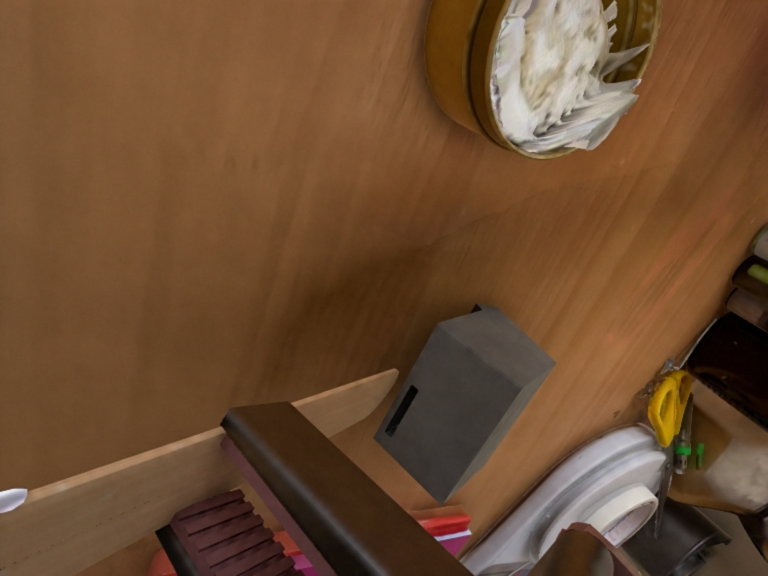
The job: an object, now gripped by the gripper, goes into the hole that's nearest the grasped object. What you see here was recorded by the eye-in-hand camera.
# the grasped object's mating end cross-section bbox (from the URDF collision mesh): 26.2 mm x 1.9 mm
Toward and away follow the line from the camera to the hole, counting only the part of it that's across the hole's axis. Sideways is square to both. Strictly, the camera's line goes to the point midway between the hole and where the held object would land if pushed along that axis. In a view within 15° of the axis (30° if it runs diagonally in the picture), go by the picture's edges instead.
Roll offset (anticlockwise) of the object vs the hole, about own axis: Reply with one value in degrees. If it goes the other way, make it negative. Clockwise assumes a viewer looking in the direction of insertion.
-1

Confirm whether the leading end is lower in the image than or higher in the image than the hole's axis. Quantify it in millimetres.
10.9 mm higher

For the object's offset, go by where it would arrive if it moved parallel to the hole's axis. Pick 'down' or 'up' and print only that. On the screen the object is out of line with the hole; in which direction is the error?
up

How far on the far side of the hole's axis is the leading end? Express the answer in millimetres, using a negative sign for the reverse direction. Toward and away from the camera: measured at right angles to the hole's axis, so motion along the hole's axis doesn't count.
+0.1

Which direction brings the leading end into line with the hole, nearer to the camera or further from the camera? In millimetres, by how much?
0.1 mm nearer

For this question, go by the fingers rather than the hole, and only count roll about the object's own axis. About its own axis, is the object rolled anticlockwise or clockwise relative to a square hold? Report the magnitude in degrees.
0°

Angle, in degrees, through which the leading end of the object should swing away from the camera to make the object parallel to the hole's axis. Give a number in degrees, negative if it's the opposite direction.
-17

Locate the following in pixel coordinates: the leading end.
(387, 389)

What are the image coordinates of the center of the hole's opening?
(401, 411)

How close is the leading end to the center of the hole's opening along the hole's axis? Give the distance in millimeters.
1.9 mm

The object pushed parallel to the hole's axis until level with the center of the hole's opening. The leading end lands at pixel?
(390, 388)
